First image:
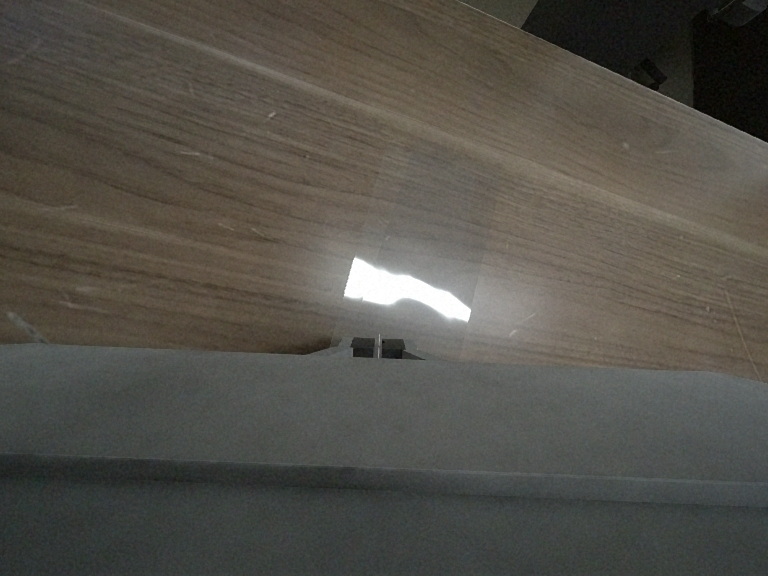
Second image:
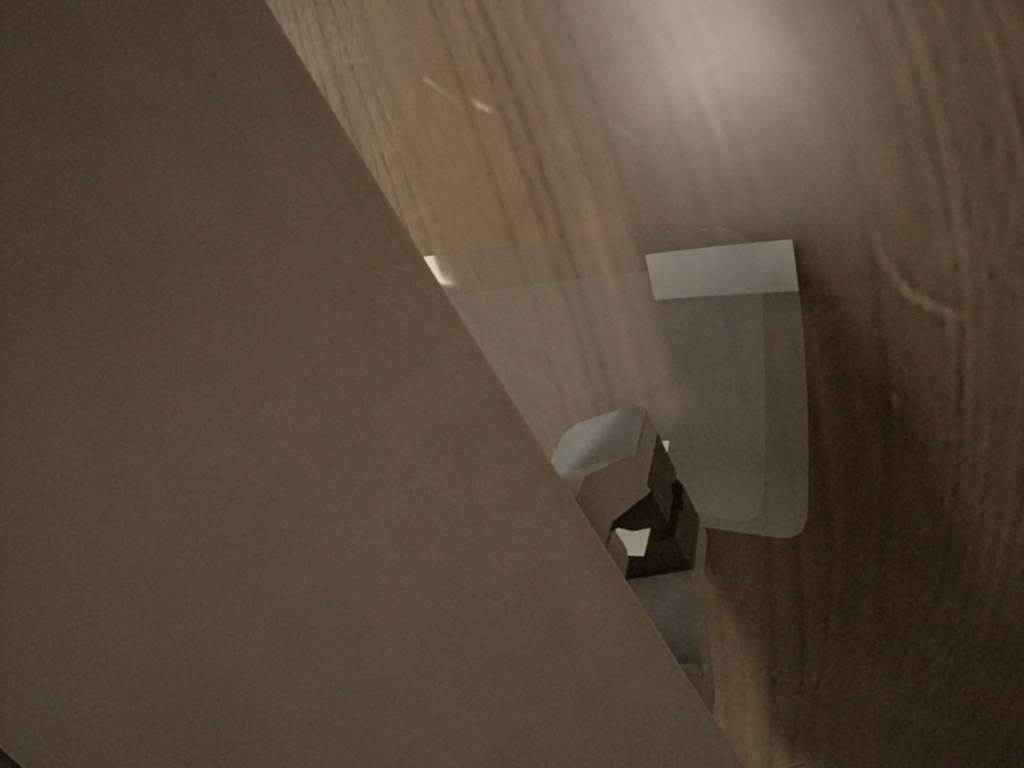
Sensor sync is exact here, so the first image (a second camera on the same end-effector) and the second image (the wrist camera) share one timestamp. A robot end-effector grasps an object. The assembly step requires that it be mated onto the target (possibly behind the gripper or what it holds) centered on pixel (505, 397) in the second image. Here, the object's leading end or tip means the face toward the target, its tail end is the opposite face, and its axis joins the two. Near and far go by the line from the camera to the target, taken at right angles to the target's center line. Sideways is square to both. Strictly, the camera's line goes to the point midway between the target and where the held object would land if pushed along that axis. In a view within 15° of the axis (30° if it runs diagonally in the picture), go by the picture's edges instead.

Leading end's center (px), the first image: [429, 267]
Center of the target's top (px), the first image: [408, 274]
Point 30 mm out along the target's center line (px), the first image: [428, 261]
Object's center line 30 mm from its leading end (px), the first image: [455, 251]
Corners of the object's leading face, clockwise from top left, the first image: [417, 136], [501, 175], [444, 421], [332, 390]
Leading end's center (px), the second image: [470, 365]
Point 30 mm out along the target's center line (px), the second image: [423, 451]
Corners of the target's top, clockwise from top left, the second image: [324, 308], [793, 237], [808, 542], [380, 466]
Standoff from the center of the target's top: 2.6 mm
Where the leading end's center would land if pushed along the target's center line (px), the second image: [476, 362]
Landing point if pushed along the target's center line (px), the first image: [427, 268]
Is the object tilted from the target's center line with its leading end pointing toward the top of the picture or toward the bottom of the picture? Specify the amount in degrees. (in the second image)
Down, 1 degree
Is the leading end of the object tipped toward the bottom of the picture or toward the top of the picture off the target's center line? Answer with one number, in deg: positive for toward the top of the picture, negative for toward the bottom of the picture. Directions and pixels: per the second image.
-1
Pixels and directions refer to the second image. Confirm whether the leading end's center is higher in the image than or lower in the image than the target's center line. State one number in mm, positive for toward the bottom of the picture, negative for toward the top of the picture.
-11.9
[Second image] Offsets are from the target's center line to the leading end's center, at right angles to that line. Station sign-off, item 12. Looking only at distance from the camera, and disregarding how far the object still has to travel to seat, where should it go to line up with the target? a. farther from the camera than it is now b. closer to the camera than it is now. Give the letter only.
b
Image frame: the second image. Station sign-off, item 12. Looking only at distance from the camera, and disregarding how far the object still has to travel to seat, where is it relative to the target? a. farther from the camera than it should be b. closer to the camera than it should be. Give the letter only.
a
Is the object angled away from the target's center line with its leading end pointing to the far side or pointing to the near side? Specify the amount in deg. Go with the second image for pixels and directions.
Near side, 1 degree
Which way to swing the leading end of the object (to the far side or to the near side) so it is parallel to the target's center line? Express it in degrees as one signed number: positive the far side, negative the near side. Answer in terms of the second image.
+1
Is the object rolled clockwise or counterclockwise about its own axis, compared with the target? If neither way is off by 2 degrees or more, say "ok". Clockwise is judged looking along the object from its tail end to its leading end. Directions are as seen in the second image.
Clockwise
